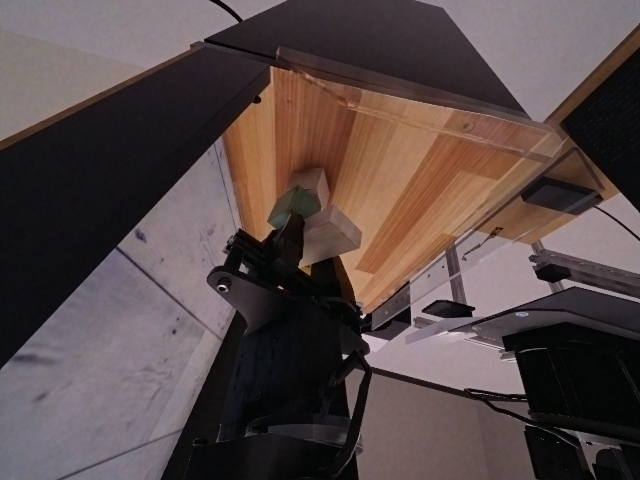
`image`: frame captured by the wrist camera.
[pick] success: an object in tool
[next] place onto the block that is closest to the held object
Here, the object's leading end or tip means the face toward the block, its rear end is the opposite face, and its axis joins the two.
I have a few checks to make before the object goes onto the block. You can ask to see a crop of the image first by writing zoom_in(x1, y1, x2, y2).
zoom_in(220, 140, 390, 310)
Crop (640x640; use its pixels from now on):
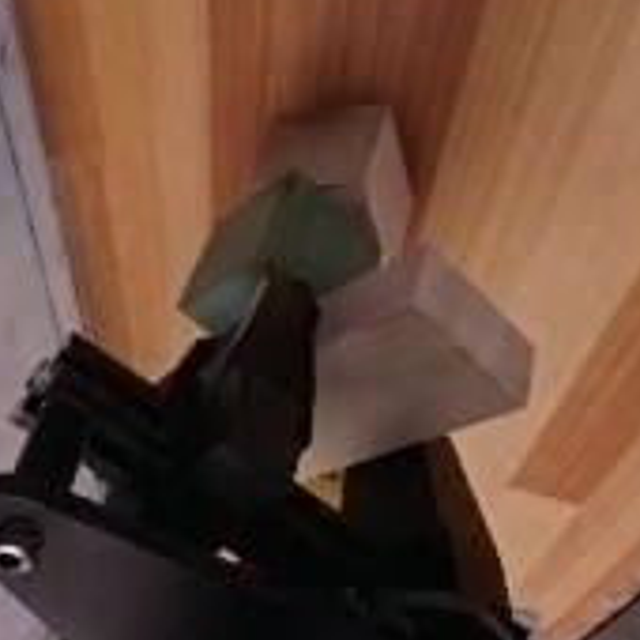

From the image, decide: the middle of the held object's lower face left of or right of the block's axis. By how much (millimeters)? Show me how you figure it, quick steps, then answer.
Leading end at [311, 374], block at [264, 326]
Gap along the axis ≈ 10.9 mm
Pushed straight on, it lands at [324, 333]
Its miss has a component of 59.0 px right
Scale that way ≈ 4.73 px/mm
Offset = 59.0 / 4.73 = 12.5 mm
=> Right, 12.5 mm

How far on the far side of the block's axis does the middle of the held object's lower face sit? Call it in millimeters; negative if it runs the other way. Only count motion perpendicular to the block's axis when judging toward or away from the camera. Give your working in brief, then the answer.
Leading end at [311, 374], block at [264, 326]
Gap along the axis ≈ 10.9 mm
Pushed straight on, it lands at [324, 333]
Its miss has a component of 12.9 px towards the camera
Scale that way ≈ 2.85 px/mm
Offset = 12.9 / 2.85 = 4.5 mm
=> -4.5

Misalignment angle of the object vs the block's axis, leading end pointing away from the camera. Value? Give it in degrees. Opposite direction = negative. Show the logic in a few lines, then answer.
If it were straight, the object would be seen about 55° from end-on
It's seen about 55° from end-on
Its rear end leans 55 - 55 = 0°
=> 0

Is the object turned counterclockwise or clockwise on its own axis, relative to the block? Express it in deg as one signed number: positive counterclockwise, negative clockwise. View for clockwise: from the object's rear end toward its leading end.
1
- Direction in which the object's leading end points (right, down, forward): [0.22, -0.78, 0.59]
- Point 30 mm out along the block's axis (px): [219, 442]
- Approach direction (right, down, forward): [0.21, -0.78, 0.58]
